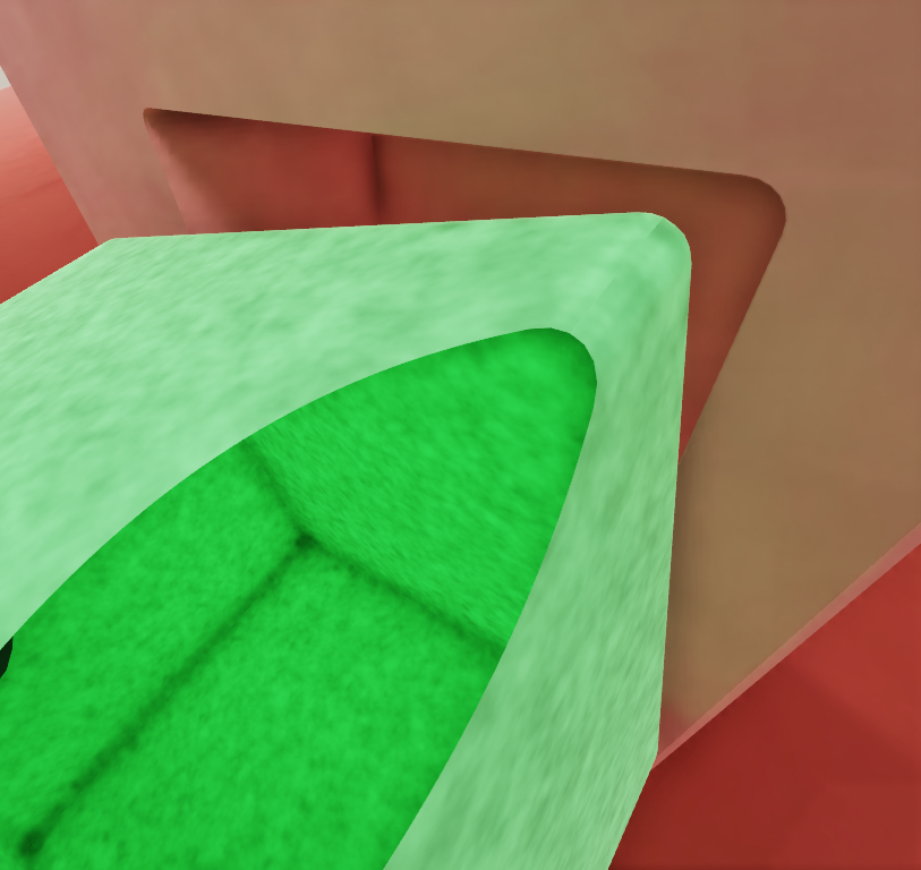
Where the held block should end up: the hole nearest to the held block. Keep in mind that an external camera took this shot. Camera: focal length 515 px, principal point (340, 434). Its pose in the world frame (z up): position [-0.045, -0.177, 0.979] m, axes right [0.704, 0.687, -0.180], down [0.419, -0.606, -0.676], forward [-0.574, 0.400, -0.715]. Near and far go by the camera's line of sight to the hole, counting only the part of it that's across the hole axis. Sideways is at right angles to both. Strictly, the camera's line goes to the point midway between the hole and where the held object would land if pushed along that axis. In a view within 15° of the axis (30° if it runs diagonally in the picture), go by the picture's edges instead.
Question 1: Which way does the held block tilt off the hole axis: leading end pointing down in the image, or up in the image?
up

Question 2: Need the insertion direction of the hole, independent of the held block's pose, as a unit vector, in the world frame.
[0.00, 1.00, 0.00]

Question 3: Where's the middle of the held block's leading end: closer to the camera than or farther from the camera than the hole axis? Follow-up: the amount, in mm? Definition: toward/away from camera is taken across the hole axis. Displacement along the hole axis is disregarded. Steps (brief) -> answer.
Leading end at (378, 476), hole at (376, 408)
Gap along the axis ≈ 5.7 mm
Pushed straight in, it lands at (411, 444)
Its miss has a component of 1.1 px closer to the camera
Scale that way ≈ 4.25 px/mm
Offset = 1.1 / 4.25 = 0.3 mm
So: 0.3 mm closer

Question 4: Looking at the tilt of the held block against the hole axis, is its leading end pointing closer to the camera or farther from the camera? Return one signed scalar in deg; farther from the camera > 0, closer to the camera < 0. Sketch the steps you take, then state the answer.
Leading end at (378, 476)
30 mm back along its center line: (160, 719)
If it were straight, that would be at (145, 702)
The difference has a component of 0.8 px closer to the camera
At about 2.31 px/mm, that's 0.8 / 2.31 = 0.3 mm
Its rear end leans asin(0.3 / 30) = 1° that way, so its leading end points farther from the camera
So: 1

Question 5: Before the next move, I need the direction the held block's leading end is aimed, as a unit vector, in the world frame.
[-0.06, 1.00, 0.03]

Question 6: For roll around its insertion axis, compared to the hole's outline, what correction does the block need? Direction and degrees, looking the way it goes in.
Clockwise 12°

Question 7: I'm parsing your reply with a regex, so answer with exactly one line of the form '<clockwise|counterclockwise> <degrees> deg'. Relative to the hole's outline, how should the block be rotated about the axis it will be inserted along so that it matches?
clockwise 12 deg

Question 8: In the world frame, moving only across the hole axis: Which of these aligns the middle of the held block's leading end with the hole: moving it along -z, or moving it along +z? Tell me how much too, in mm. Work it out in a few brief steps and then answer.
Move down in the image ≈ -5.7 mm, along [0.82, 0.00, -0.58]
Move farther from the camera ≈ 0.3 mm, along [-0.58, 0.00, -0.82]
z: -5.7 × -0.58 + 0.3 × -0.82 = 3.1 mm
So: 3.1 mm +z

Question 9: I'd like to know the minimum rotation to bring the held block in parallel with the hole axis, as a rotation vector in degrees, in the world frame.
[-1, 0, -3]

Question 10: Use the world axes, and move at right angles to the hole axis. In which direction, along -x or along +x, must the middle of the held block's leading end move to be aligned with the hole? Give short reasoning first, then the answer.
Move down in the image ≈ -5.7 mm, along [0.82, 0.00, -0.58]
Move farther from the camera ≈ 0.3 mm, along [-0.58, 0.00, -0.82]
x: -5.7 × 0.82 + 0.3 × -0.58 = -4.8 mm
So: -x

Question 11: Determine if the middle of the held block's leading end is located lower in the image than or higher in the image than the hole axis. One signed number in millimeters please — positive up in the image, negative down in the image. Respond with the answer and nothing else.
-5.7

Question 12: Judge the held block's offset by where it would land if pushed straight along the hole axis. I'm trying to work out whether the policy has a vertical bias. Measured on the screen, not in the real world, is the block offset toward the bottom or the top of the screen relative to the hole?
Bottom

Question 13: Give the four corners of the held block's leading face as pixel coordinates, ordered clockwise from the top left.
(118, 232), (709, 191), (662, 743), (309, 536)

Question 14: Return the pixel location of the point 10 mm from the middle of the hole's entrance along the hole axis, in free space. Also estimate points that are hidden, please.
(314, 463)

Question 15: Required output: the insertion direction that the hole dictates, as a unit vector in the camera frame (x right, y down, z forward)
[0.69, -0.61, 0.40]

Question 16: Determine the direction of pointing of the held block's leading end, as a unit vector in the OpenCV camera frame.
[0.64, -0.65, 0.41]
